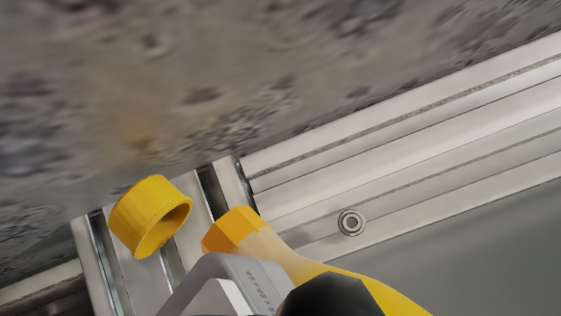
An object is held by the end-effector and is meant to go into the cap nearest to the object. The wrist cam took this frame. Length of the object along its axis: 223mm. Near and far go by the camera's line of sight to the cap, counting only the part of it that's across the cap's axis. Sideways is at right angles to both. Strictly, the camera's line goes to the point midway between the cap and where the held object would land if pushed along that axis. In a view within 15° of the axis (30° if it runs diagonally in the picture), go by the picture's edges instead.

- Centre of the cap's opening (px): (164, 229)
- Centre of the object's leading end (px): (225, 228)
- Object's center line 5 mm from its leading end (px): (232, 237)
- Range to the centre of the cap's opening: 19.7 cm
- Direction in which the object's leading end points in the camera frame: [-0.64, -0.64, 0.43]
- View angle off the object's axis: 70°
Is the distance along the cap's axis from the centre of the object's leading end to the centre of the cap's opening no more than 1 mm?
No
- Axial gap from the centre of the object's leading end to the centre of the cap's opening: 17 mm
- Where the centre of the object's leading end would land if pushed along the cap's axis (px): (196, 201)
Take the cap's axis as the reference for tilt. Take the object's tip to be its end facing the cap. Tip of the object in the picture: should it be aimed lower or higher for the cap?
lower
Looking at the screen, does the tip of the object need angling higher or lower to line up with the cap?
Lower
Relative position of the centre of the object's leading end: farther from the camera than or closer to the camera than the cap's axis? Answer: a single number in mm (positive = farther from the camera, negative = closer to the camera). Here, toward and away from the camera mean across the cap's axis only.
6
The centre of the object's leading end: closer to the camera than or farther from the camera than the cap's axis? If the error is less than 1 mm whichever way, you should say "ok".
Farther
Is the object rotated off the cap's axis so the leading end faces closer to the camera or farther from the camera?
Farther
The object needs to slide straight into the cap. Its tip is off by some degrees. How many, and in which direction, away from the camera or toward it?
9 degrees, away from the camera.
